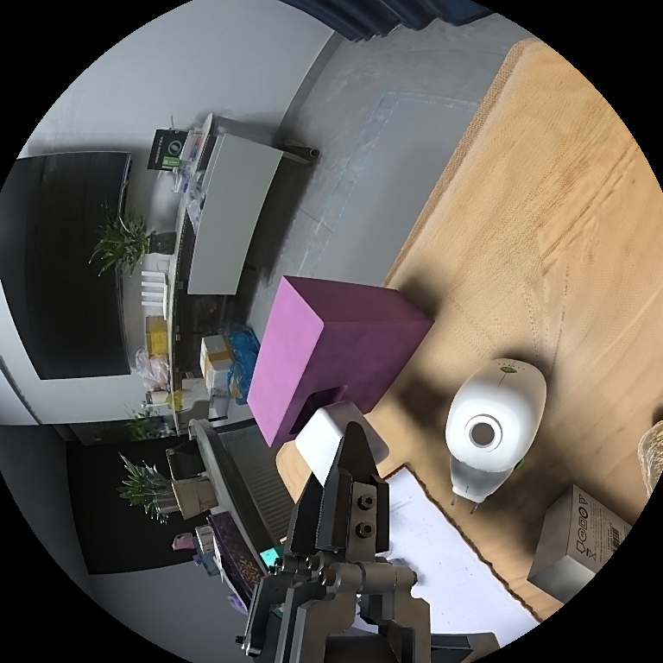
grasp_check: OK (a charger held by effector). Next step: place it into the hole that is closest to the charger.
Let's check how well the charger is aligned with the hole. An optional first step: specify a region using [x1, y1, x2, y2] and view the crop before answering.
[260, 350, 360, 450]
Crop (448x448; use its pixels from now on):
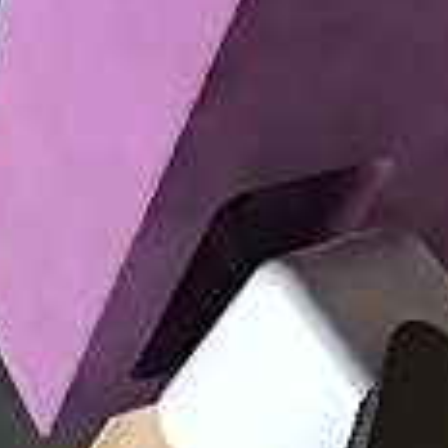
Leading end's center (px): (266, 310)
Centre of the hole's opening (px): (258, 276)
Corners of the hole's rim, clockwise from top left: (221, 196), (402, 152), (286, 335), (125, 386)
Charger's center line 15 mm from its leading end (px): (337, 411)
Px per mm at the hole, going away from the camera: 3.2
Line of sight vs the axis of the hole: 67°
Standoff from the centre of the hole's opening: 3.5 mm
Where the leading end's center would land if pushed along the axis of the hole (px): (251, 288)
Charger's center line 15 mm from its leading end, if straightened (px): (334, 411)
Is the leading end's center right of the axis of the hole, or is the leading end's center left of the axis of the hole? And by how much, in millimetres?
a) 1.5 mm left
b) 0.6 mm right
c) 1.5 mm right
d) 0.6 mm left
a
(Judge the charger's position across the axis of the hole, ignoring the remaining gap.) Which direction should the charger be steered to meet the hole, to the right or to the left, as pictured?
It should be steered to the right.
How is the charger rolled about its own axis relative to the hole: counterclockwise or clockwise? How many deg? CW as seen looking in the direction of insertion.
Clockwise, 6°
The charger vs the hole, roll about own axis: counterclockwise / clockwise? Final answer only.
Clockwise
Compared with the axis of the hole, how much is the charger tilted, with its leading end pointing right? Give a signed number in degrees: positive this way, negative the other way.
-1
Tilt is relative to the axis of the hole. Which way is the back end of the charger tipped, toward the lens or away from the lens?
Away from the lens
